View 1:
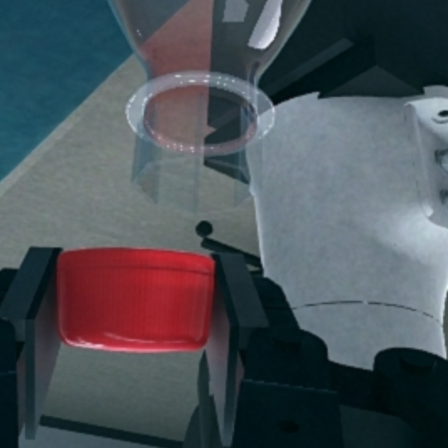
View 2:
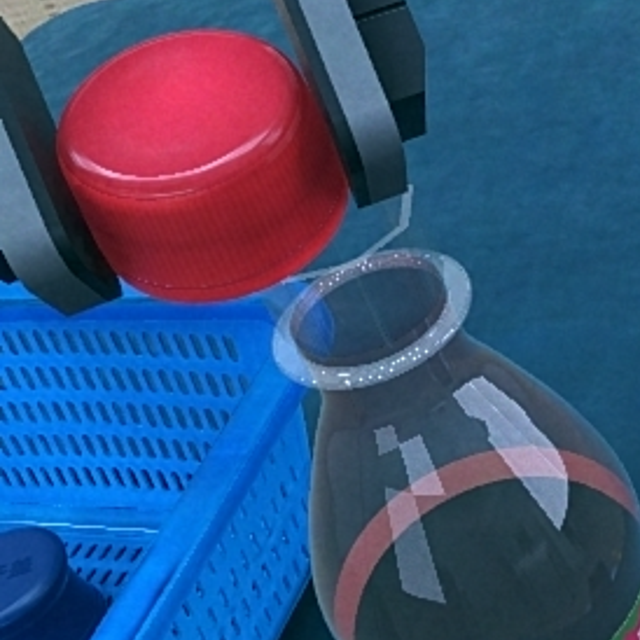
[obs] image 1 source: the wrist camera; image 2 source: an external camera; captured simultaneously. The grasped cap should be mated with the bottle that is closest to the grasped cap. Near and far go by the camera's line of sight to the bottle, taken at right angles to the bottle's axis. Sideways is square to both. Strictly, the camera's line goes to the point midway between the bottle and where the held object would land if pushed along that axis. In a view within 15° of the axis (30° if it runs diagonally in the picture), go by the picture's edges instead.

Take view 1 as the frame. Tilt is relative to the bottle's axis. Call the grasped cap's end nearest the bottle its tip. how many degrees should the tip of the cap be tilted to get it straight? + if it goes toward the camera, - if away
-15°
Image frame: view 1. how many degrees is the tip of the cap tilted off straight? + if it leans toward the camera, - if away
+15°
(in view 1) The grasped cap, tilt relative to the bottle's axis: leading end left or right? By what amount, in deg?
left, 3°
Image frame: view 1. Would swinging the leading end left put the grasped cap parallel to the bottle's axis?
no
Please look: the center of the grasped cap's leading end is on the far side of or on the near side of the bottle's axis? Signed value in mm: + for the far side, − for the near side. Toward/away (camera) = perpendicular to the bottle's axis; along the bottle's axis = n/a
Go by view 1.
8
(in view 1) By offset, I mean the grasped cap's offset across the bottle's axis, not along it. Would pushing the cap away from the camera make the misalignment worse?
Yes
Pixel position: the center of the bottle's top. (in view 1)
(196, 187)
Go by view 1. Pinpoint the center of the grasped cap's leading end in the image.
(136, 257)
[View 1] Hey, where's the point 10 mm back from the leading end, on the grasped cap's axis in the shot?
(134, 307)
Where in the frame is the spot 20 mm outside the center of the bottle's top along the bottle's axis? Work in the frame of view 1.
(190, 282)
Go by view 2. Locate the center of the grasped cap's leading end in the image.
(227, 208)
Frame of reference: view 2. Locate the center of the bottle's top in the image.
(329, 224)
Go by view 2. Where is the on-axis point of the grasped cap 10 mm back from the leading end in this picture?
(199, 152)
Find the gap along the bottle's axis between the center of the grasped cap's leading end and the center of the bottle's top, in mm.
13 mm
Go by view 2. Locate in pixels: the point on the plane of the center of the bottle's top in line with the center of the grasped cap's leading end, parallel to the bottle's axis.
(267, 284)
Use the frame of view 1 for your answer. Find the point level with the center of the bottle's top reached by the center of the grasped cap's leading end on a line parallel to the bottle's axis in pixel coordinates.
(142, 202)
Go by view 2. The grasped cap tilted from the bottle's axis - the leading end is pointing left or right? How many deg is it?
left, 2°
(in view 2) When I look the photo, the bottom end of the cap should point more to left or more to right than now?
right
